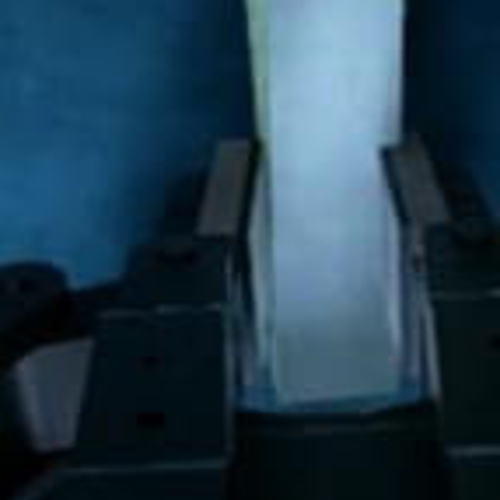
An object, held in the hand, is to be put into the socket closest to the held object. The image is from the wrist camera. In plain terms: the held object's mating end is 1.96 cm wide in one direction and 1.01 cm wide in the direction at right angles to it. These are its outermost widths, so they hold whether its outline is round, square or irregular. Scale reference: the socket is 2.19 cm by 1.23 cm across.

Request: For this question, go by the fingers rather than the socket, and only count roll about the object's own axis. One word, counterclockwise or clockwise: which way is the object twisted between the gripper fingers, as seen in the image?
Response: counterclockwise
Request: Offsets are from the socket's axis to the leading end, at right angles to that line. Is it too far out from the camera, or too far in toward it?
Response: Too far out from the camera, 7.4 mm.
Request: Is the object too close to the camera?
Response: No.
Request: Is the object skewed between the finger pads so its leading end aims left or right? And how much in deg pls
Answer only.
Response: Left, 2°
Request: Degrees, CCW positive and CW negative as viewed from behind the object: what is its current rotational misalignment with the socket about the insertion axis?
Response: 5°
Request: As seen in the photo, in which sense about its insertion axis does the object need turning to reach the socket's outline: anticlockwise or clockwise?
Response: clockwise
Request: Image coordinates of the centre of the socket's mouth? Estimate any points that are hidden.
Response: (331, 430)
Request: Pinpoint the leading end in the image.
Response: (334, 387)
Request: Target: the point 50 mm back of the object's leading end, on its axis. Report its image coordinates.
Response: (329, 86)
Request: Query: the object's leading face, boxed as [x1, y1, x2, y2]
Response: [272, 369, 398, 405]
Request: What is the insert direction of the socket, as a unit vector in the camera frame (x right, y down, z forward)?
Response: [0.00, 0.98, 0.21]
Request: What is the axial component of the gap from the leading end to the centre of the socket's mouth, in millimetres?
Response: 4.0 mm
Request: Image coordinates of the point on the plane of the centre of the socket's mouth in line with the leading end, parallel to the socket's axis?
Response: (334, 408)
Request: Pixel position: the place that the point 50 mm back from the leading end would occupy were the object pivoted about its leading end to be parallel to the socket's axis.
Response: (332, 87)
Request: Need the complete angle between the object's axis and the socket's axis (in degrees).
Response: 1°
